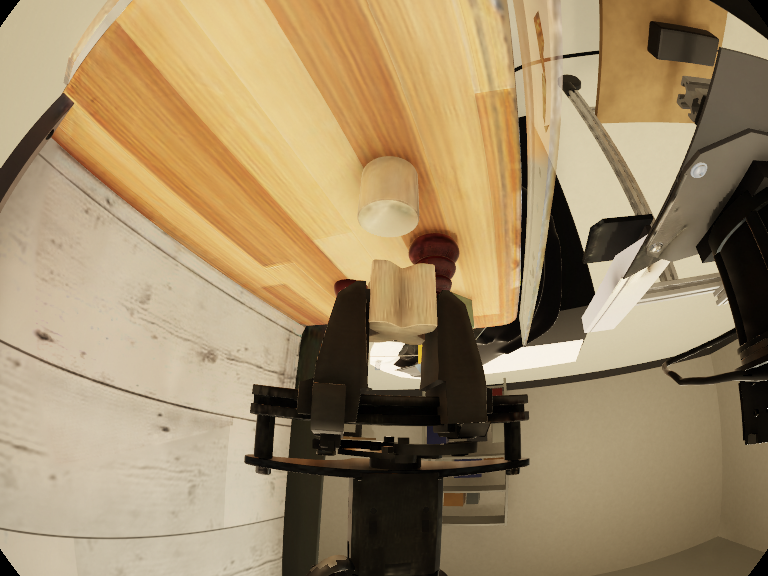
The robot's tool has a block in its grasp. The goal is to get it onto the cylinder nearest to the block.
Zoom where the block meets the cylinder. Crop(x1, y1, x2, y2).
crop(240, 120, 500, 380)
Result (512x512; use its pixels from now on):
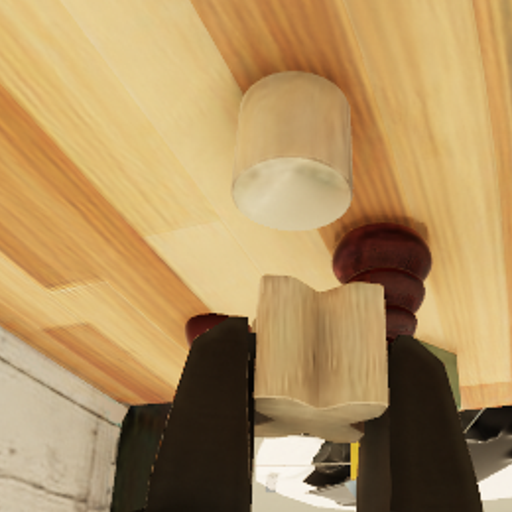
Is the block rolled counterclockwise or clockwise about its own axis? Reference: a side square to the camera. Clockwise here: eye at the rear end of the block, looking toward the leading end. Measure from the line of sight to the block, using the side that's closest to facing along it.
clockwise
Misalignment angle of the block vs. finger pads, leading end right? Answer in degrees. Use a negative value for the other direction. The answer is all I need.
0.1
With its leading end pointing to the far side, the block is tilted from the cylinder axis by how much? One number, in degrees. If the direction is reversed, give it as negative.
-0.3
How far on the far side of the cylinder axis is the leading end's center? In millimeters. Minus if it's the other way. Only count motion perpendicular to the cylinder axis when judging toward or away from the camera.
-3.5
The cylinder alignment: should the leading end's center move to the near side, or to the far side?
far side
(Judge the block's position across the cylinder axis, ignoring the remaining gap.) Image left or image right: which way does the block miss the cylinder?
Image right
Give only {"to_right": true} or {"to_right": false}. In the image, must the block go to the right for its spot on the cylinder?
{"to_right": false}
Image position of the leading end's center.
(313, 309)
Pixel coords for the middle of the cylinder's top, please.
(291, 197)
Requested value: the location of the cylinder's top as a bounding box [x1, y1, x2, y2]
[230, 156, 353, 232]
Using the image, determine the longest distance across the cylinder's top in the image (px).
123
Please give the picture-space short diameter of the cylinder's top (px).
76
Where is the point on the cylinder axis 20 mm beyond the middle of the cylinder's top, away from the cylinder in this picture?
(289, 268)
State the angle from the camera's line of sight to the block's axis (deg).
61.9
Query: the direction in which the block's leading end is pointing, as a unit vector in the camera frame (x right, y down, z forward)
[0.03, -0.90, 0.44]
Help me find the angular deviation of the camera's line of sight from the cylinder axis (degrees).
51.5
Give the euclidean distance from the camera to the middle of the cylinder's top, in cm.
15.0 cm
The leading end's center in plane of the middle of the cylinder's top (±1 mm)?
no
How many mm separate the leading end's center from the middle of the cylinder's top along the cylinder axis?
31.8 mm
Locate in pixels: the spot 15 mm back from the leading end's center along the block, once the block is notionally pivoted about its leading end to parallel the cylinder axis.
(312, 376)
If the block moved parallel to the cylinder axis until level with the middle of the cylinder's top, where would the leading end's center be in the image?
(315, 188)
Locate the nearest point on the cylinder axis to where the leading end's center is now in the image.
(287, 316)
